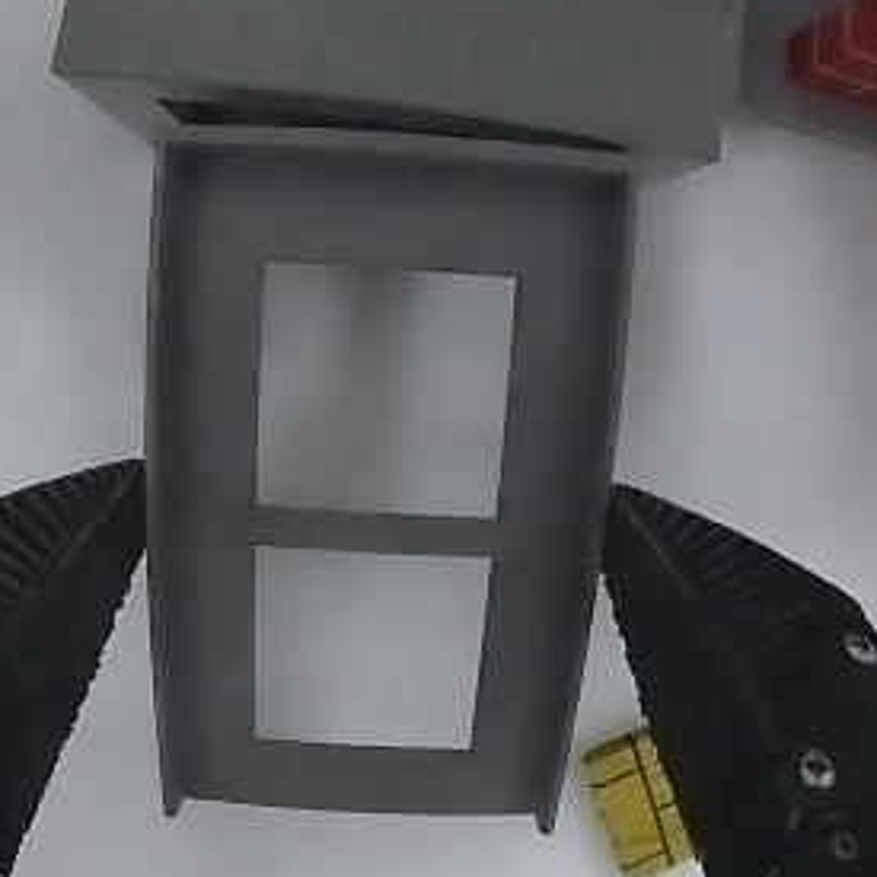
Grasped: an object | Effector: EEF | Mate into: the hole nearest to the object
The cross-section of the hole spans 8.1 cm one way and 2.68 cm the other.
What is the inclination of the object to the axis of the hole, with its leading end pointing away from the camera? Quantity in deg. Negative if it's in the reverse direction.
-4

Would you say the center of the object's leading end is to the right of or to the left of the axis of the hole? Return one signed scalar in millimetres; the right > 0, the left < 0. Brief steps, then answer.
Leading end at x=398, y=144, hole at x=379, y=138
Gap along the axis ≈ 3.8 mm
Pushed straight in, it lands at x=401, y=123
Its miss has a component of 19.8 px to the right
Scale that way ≈ 5.52 px/mm
Offset = 19.8 / 5.52 = 3.6 mm
Final answer: 3.6

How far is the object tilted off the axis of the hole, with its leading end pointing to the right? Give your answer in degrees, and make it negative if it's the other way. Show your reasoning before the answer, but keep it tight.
Leading end at x=398, y=144
50 mm back along its center line: x=380, y=430
If it were straight, that would be at x=360, y=432
The difference has a component of 20.0 px to the right
At about 5.75 px/mm, that's 20.0 / 5.75 = 3.5 mm
Its rear end leans asin(3.5 / 50) = 4° that way, so its leading end points to the left
Final answer: -4

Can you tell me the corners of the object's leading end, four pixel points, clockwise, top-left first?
x=154, y=123, x=644, y=156, x=602, y=172, x=189, y=145

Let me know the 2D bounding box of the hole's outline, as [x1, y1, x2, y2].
[155, 98, 606, 181]

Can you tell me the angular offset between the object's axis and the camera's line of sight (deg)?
82°
